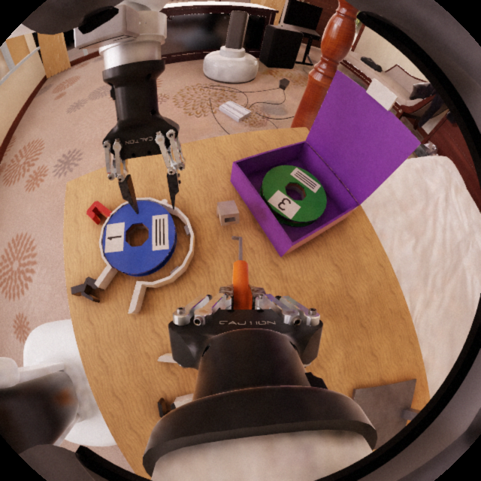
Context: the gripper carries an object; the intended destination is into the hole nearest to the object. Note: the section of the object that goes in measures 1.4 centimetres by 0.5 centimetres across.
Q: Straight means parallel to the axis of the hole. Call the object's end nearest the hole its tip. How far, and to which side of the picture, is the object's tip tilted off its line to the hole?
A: 12° to the right
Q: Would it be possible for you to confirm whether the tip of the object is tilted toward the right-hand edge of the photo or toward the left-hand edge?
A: It is tilted toward the right-hand edge.
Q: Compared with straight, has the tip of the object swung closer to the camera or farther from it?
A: farther
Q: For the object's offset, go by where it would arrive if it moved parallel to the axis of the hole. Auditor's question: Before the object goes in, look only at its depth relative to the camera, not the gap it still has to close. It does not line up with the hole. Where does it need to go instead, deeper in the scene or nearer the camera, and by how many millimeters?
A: Nearer the camera, 5.4 mm
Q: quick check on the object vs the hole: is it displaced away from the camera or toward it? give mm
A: away from the camera, 5.4 mm
